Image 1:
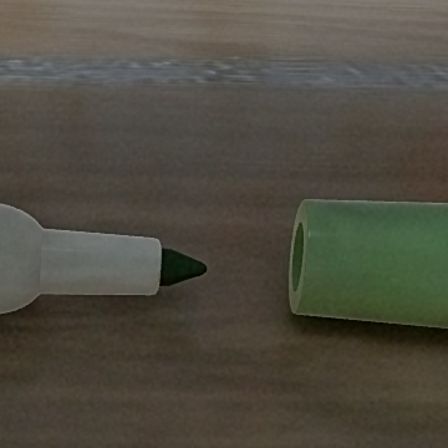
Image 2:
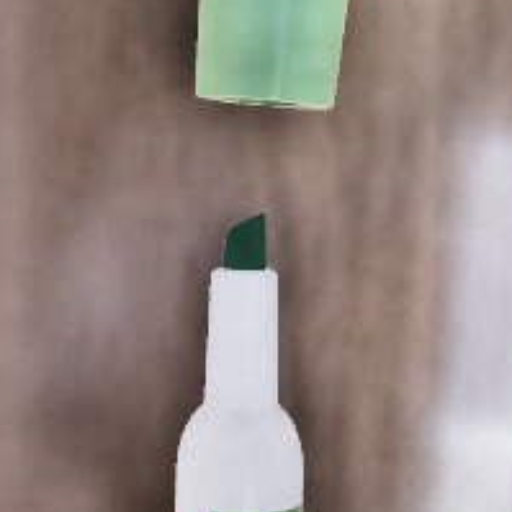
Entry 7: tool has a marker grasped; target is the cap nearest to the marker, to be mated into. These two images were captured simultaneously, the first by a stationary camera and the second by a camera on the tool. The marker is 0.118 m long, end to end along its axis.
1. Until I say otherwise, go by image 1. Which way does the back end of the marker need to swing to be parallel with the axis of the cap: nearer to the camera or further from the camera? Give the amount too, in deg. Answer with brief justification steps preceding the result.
Leading end at (206, 269)
20 mm back along its center line: (63, 262)
If it were straight, that would be at (63, 260)
The difference has a component of 0.9 px nearer to the camera
At about 0.61 px/mm, that's 0.9 / 0.61 = 1.5 mm
Its back end leans asin(1.5 / 20) = 4° that way, so its leading end points further from the camera
Answer: 4° further

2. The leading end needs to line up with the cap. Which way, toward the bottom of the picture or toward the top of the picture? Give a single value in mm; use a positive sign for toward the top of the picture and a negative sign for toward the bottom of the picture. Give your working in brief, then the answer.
Leading end at (206, 269), cap at (297, 256)
Gap along the axis ≈ 12.2 mm
Pushed straight in, it lands at (294, 274)
Its miss has a component of 17.7 px toward the bottom of the picture
Scale that way ≈ 7.29 px/mm
Offset = 17.7 / 7.29 = 2.4 mm
Answer: 2.4

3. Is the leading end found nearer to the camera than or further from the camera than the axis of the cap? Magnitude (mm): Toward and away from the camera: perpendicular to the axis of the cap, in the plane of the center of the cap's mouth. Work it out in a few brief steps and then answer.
Image 1: leading end at (206, 269), cap at (297, 256)
Image 2: leading end at (252, 213), cap at (264, 102)
Let g be the gap along the axis, d the offset away from image 1's camera, and s the offset downward in image 1
s ≈ 2.4 mm
In image 1 it looks 12.3 mm out along the axis: 0.99 g + 0.14 d = 12.3
In image 2 it looks -0.1 mm across the axis (right is positive): -0.91 d + 0.41 s = -0.1
Solving: g = 12.3 mm, d = 1.2 mm
Answer: 1.2 mm further

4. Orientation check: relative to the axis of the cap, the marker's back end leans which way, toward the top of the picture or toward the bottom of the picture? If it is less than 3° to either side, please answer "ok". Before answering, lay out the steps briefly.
Leading end at (206, 269)
20 mm back along its center line: (63, 262)
If it were straight, that would be at (63, 260)
The difference has a component of 2.0 px toward the bottom of the picture
At about 7.12 px/mm, that's 2.0 / 7.12 = 0.3 mm
Its back end leans asin(0.3 / 20) = 1° that way, so its leading end points toward the top of the picture
Answer: ok
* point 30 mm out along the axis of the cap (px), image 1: (80, 244)
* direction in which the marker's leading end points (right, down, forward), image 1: [1.00, 0.05, -0.02]
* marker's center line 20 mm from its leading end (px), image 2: (248, 380)
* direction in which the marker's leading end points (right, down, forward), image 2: [0.02, -0.95, -0.30]
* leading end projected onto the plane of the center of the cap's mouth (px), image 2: (262, 103)
